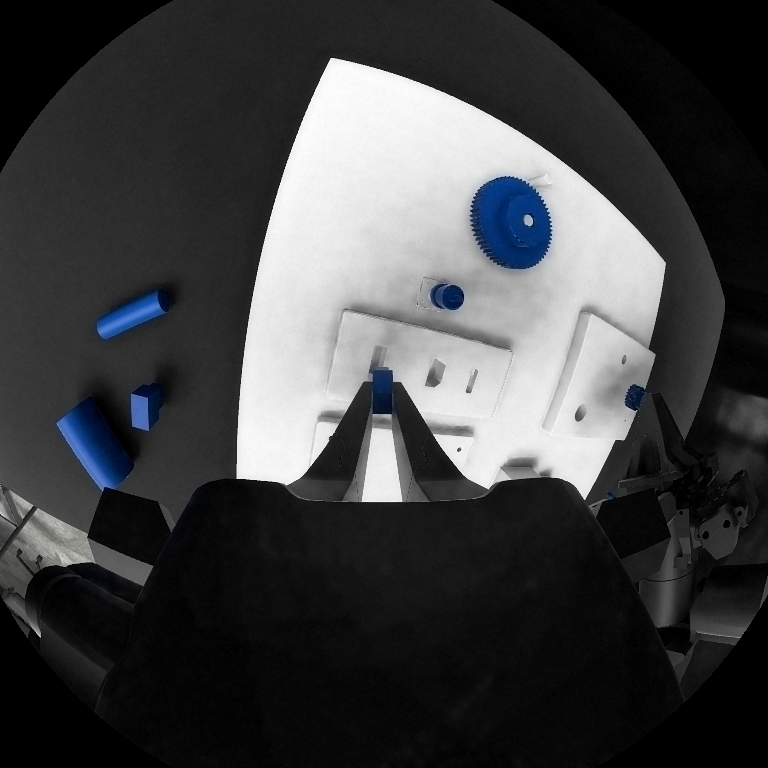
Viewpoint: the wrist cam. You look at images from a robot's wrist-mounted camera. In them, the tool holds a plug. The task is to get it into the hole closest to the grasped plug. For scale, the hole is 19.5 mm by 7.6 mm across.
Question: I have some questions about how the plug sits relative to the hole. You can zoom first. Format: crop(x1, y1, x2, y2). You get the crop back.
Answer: crop(320, 300, 430, 410)
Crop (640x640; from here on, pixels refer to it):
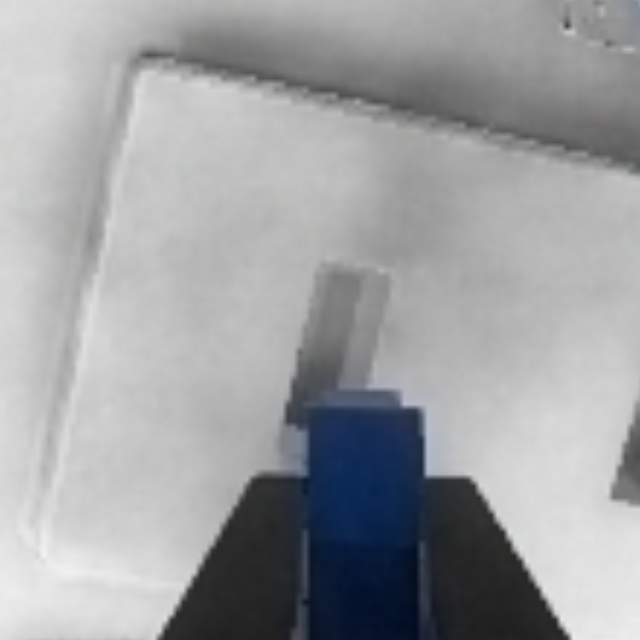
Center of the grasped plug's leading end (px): [359, 490]
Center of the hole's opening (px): [336, 362]
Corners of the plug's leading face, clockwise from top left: [325, 388], [399, 390], [391, 588], [319, 586]
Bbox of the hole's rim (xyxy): [275, 258, 397, 463]
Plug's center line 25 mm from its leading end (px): [362, 599]
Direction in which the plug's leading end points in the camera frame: [-0.02, -0.32, 0.95]
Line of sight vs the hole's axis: 20°
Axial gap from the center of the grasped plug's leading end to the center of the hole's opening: 18.9 mm
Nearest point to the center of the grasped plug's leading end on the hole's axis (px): [385, 419]
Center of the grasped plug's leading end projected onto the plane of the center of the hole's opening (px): [312, 426]
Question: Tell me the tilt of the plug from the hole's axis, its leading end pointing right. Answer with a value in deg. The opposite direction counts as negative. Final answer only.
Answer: 13
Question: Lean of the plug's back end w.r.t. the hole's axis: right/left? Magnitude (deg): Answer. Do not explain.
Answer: Left, 13°
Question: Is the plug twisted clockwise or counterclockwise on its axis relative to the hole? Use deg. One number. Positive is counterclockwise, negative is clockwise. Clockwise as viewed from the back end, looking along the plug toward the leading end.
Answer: 12
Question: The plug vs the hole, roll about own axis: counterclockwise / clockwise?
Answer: Counterclockwise
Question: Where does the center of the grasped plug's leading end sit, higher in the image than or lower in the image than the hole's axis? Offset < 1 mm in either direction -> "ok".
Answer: Lower
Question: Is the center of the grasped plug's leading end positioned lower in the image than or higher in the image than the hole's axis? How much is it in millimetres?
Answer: Lower, 6.3 mm
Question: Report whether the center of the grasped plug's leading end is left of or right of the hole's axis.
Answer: Left
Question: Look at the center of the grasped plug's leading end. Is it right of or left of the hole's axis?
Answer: Left
